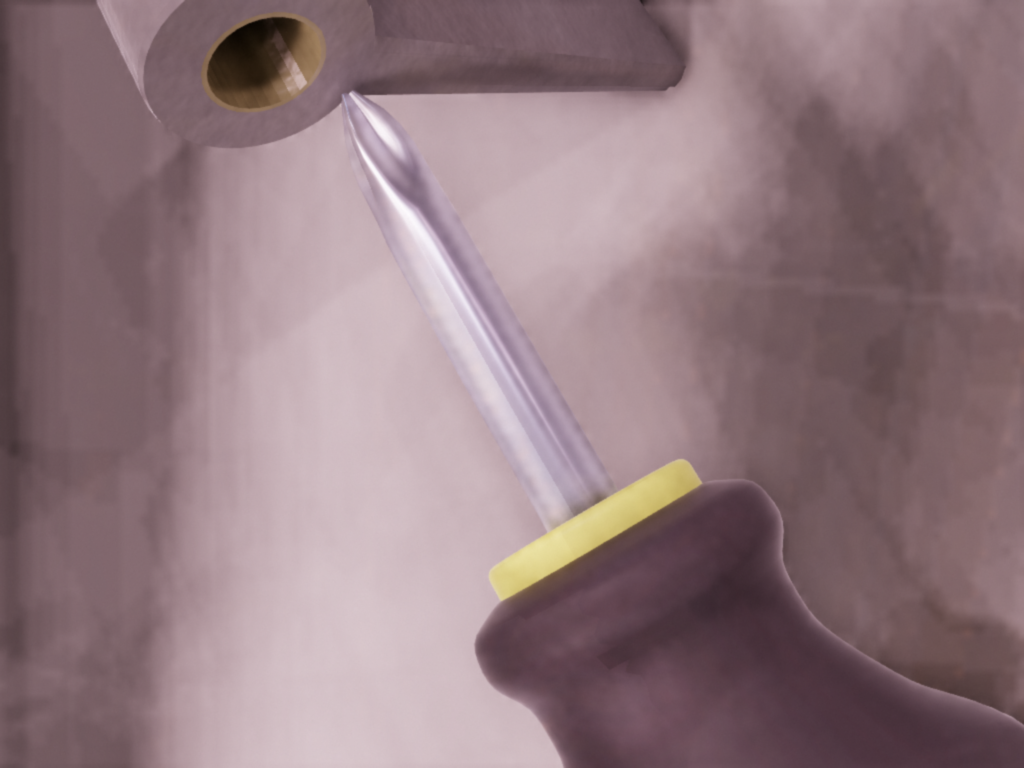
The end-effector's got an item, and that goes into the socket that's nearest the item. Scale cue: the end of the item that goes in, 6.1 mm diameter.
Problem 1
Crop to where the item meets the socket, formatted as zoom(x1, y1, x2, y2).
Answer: zoom(50, 0, 540, 490)
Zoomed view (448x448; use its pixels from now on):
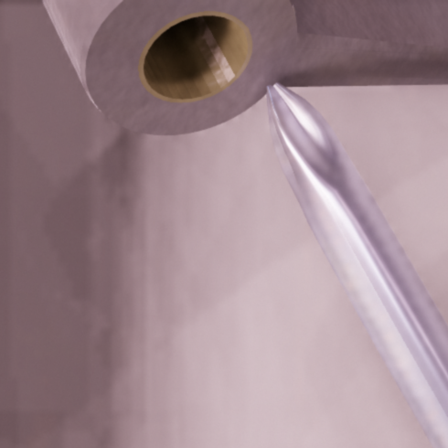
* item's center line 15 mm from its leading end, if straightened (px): (348, 222)
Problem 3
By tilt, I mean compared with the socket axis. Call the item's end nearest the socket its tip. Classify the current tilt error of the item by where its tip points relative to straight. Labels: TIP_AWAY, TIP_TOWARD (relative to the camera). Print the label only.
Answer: TIP_TOWARD
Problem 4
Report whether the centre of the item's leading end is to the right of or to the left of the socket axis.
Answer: right
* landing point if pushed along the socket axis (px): (268, 81)
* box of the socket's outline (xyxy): [143, 15, 247, 99]
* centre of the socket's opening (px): (197, 59)
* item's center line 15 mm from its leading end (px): (350, 225)
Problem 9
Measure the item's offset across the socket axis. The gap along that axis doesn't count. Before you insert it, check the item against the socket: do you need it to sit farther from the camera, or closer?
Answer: Closer
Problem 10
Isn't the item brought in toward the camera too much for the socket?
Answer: No
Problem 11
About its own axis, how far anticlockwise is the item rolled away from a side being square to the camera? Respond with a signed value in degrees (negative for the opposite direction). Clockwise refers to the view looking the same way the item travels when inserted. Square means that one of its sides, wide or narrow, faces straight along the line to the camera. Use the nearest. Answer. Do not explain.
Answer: -21
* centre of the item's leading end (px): (272, 88)
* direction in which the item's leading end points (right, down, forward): [-0.48, -0.85, 0.19]
